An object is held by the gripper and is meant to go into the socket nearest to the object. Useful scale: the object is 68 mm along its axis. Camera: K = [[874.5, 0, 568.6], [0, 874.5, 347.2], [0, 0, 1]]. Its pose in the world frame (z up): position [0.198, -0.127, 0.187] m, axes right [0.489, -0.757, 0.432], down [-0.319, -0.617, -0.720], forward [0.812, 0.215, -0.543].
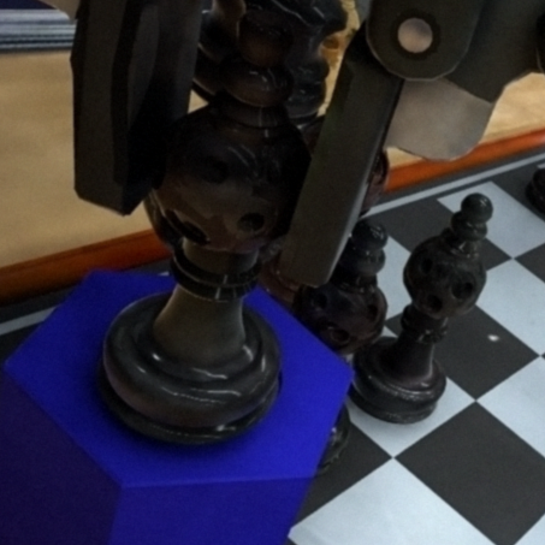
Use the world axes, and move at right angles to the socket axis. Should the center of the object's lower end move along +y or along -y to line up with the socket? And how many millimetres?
+y, 6 mm
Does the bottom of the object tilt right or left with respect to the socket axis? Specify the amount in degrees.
Right, 3 deg
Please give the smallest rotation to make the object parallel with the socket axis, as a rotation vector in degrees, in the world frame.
[1, 4, 0]
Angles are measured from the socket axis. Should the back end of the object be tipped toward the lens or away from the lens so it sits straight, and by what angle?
Away from the lens, 3°
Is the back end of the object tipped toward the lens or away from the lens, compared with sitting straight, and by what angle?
Toward the lens, 3°
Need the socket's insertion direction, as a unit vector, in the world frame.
[0.00, 0.00, -1.00]
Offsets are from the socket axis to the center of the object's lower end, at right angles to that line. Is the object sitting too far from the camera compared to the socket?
No
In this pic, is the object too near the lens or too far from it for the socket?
Too near
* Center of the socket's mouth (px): (198, 367)
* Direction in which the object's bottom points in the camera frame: [-0.39, 0.70, 0.60]
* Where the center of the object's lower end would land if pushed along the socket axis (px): (190, 399)
